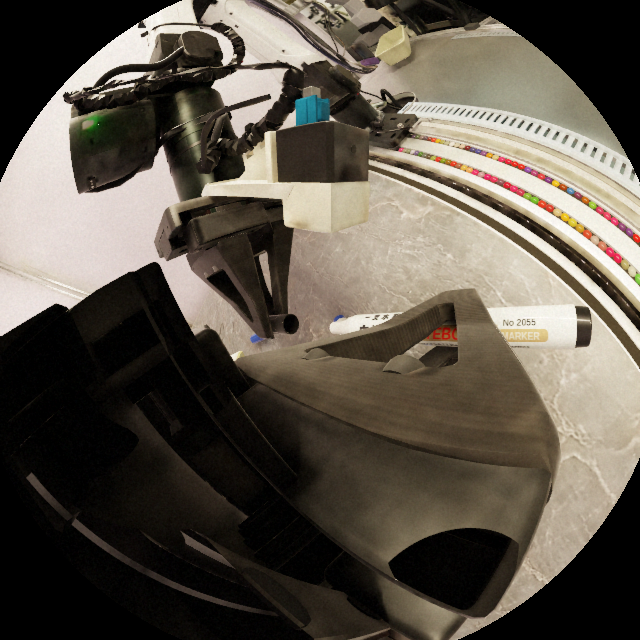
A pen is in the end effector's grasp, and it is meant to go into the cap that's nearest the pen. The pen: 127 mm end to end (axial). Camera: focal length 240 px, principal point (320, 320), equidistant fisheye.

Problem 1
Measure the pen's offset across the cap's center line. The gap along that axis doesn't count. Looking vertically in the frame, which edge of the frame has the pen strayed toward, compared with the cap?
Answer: The bottom edge

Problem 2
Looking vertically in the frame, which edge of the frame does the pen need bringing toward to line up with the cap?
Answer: The top edge

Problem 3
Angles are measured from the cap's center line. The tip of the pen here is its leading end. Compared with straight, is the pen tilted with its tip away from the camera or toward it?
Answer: It's tilted with its tip away from the camera.

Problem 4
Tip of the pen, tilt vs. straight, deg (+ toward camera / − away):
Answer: -7.4°

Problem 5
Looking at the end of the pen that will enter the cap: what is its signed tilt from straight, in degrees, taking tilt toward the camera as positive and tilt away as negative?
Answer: -7.4°

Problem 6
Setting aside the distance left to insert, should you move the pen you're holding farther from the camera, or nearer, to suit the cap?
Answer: Nearer

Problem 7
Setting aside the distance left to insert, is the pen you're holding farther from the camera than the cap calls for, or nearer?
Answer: Farther
